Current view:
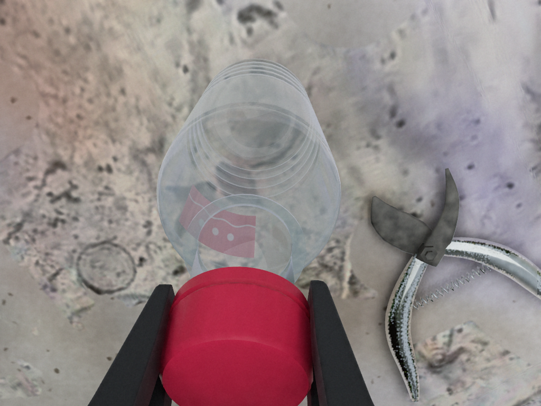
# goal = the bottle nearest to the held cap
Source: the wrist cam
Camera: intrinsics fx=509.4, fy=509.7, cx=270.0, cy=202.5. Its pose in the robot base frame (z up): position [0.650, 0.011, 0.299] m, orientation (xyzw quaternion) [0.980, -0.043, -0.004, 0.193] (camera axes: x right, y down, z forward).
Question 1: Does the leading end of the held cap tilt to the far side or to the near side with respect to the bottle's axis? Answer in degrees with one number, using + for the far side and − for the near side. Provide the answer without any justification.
-16

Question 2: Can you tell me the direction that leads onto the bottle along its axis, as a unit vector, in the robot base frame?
[0.00, 0.00, -1.00]

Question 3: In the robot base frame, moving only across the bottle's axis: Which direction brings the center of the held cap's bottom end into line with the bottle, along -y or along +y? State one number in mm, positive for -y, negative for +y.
-4.0

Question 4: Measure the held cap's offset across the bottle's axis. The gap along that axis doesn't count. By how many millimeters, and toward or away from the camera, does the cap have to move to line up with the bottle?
4.0 mm toward the camera.

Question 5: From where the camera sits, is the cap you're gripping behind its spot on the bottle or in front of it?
Behind

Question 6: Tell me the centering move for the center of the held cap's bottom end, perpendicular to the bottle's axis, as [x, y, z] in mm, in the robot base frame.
[0.4, 4.0, 0.0]

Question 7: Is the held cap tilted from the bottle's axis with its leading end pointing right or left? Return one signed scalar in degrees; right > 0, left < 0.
0

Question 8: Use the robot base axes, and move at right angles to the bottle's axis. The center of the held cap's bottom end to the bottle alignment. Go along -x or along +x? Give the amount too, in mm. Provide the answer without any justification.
0.4 mm +x

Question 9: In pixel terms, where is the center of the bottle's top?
(242, 284)

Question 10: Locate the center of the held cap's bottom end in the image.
(241, 315)

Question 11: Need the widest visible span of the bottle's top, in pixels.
105

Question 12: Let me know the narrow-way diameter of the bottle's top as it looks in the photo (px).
90

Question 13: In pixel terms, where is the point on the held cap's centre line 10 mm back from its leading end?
(238, 352)

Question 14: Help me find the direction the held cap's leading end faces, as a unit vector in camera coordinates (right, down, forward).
[0.02, -0.62, 0.79]

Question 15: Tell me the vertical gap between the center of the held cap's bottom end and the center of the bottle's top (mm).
7.2
